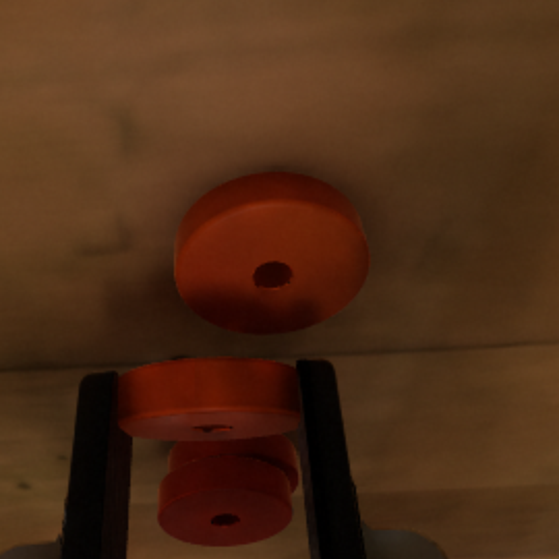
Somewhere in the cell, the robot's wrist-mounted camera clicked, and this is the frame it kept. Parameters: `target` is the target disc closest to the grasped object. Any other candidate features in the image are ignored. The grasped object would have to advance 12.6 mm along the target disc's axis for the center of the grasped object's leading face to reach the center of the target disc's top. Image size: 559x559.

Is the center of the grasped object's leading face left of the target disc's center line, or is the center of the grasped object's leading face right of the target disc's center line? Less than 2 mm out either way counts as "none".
Left

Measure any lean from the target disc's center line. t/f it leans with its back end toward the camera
false

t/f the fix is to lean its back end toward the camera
true

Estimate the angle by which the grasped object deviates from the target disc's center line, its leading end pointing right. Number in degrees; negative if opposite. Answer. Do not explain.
+2

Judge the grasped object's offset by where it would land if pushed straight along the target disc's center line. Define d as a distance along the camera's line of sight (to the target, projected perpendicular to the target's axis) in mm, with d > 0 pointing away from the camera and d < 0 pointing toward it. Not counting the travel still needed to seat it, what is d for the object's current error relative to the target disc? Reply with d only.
14.0

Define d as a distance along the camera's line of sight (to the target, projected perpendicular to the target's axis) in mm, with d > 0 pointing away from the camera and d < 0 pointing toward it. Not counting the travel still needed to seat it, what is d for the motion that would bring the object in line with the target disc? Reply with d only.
-14.0
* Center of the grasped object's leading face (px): (209, 379)
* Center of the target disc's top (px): (272, 276)
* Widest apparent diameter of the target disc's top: 199 px
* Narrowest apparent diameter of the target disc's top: 133 px
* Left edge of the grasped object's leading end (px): (117, 383)
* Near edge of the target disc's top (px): (270, 201)
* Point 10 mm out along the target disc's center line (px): (278, 316)
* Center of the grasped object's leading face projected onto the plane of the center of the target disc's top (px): (207, 327)
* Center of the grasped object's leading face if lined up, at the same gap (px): (279, 328)
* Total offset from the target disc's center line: 19.6 mm
